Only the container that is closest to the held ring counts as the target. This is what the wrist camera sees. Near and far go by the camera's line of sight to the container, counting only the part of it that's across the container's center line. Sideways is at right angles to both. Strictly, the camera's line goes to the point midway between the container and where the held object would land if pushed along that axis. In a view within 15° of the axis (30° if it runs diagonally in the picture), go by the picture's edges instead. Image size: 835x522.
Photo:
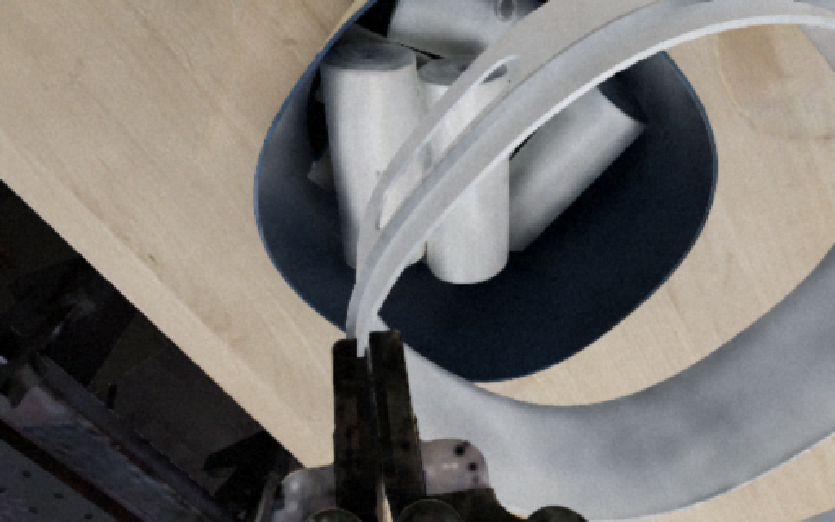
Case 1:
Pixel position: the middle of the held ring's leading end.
[611, 238]
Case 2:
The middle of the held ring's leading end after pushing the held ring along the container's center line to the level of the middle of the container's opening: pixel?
[584, 192]
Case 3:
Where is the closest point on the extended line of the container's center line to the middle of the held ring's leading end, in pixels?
[493, 253]
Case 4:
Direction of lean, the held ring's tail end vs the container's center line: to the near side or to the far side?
Far side
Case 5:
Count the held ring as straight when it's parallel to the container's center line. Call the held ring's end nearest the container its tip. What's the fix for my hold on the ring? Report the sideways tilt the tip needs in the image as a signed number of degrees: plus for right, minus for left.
2°
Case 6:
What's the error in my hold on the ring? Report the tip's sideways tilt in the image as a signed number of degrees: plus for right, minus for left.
-2°
